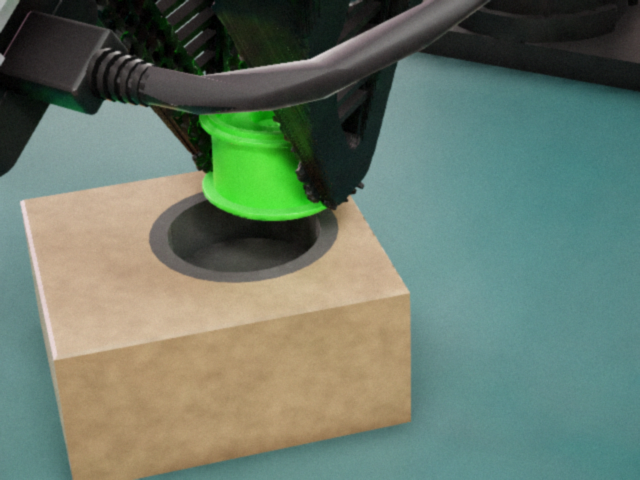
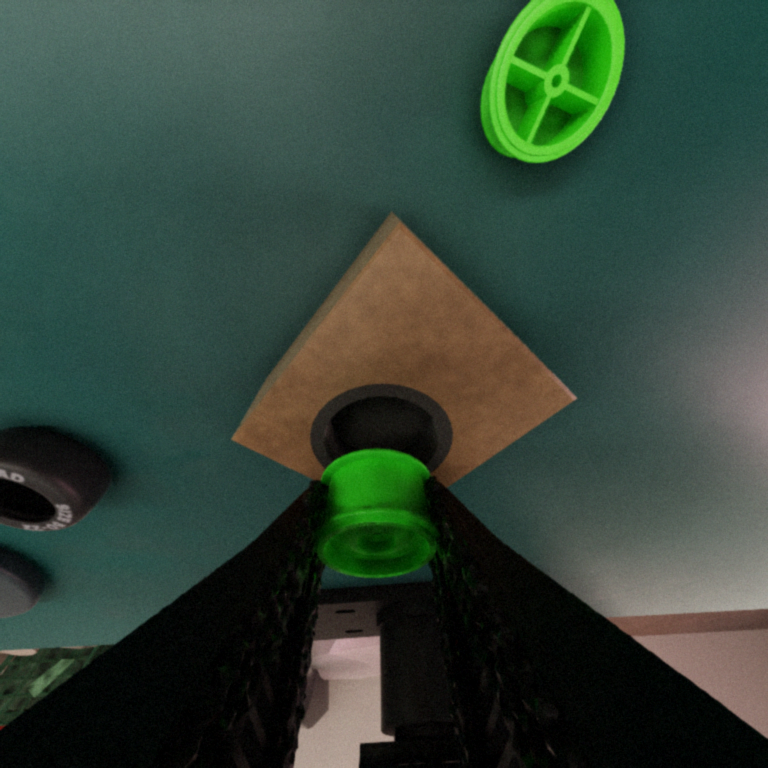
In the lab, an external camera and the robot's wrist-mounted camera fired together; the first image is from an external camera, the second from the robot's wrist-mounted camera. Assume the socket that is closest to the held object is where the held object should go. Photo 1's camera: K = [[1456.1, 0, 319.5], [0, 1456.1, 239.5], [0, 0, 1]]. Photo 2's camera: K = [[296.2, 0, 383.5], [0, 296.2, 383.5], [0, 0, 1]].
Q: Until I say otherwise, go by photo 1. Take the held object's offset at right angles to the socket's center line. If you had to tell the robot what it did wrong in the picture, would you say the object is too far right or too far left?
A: I'd say it's too far right.

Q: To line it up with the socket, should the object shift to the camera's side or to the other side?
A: the camera's side

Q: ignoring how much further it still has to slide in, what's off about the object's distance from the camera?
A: it's too far

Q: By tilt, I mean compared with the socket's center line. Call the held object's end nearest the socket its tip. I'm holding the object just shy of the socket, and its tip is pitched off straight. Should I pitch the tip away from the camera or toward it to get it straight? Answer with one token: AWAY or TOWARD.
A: AWAY

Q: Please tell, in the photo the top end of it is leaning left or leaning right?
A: right
